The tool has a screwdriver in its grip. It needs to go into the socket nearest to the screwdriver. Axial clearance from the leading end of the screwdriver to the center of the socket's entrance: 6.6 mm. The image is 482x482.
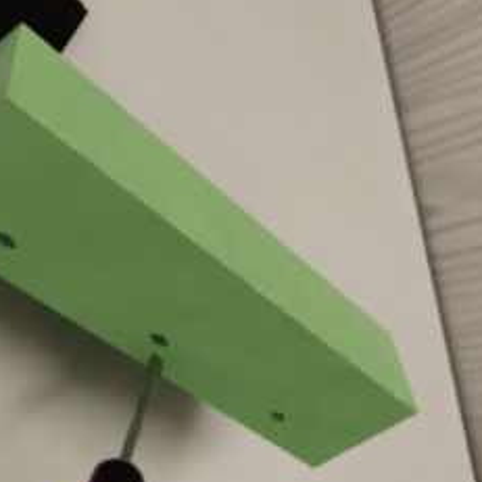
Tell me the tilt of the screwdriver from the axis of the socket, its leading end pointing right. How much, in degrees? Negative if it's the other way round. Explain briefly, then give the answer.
Leading end at (158, 357)
30 mm back along its center line: (136, 425)
If it were straight, that would be at (163, 444)
The difference has a component of 25.7 px left
At about 4.11 px/mm, that's 25.7 / 4.11 = 6.3 mm
Its rear end leans asin(6.3 / 30) = 12° that way, so its leading end points right
Answer: 12

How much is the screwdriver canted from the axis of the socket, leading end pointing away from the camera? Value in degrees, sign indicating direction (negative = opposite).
13

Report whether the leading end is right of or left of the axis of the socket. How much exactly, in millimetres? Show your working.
Leading end at (158, 357), socket at (158, 340)
Gap along the axis ≈ 6.6 mm
Pushed straight in, it lands at (157, 340)
Its miss has a component of 1.3 px left
Scale that way ≈ 3.57 px/mm
Offset = 1.3 / 3.57 = 0.4 mm
Answer: 0.4 mm left

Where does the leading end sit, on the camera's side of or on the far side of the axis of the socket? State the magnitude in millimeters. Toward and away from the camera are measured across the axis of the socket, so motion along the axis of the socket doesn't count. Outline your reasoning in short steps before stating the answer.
Leading end at (158, 357), socket at (158, 340)
Gap along the axis ≈ 6.6 mm
Pushed straight in, it lands at (157, 340)
Its miss has a component of 0.5 px away from the camera
Scale that way ≈ 2.57 px/mm
Offset = 0.5 / 2.57 = 0.2 mm
Answer: 0.2 mm to the far side
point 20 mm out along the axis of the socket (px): (161, 393)
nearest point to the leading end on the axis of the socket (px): (159, 356)
